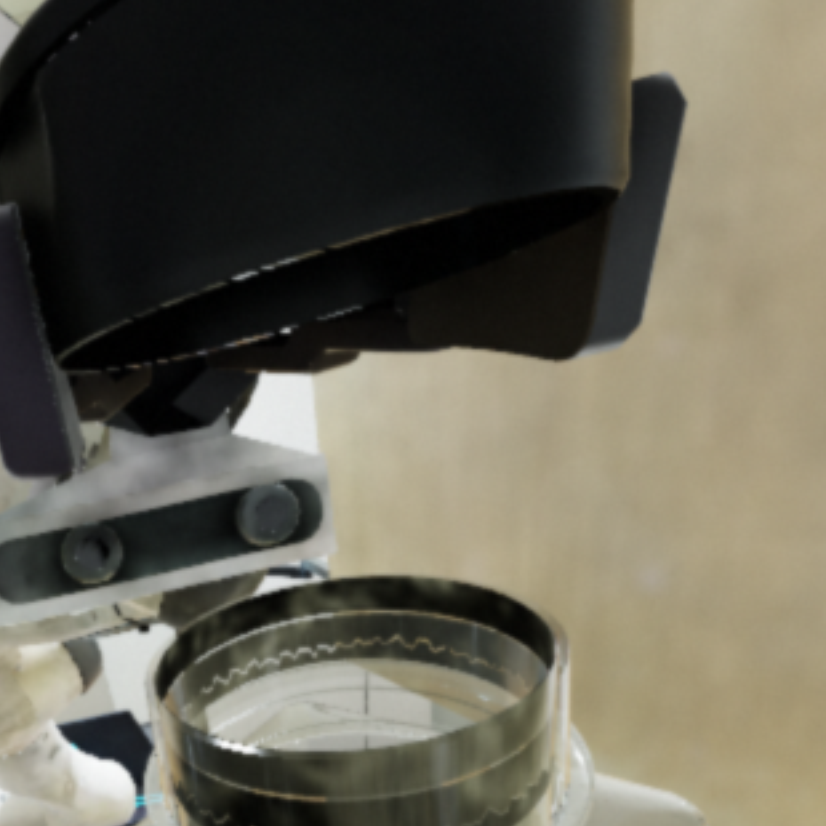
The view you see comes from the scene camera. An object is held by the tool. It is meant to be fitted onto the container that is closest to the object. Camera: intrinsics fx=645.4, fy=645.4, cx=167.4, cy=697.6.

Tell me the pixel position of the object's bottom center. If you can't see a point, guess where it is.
(301, 302)
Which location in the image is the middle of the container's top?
(337, 644)
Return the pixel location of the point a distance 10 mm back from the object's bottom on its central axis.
(285, 186)
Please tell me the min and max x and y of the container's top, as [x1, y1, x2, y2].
[142, 572, 571, 761]
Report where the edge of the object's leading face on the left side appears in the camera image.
(60, 375)
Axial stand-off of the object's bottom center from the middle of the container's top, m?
0.0367 m
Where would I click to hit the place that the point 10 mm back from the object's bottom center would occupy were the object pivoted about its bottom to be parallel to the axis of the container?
(291, 182)
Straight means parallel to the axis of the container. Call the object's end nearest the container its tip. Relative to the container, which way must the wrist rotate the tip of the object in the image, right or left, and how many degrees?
Left, 3 degrees
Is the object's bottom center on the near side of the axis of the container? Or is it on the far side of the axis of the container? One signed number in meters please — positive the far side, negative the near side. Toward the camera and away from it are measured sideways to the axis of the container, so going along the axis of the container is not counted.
0.0050
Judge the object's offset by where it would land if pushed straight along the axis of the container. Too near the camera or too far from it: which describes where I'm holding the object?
Too far from it.
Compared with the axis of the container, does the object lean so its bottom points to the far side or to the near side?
Near side
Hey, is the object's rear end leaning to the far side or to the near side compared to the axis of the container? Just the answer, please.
Far side
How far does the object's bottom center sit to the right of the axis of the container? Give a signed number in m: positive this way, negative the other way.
-0.0006
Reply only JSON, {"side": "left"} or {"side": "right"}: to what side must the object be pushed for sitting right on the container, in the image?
{"side": "right"}
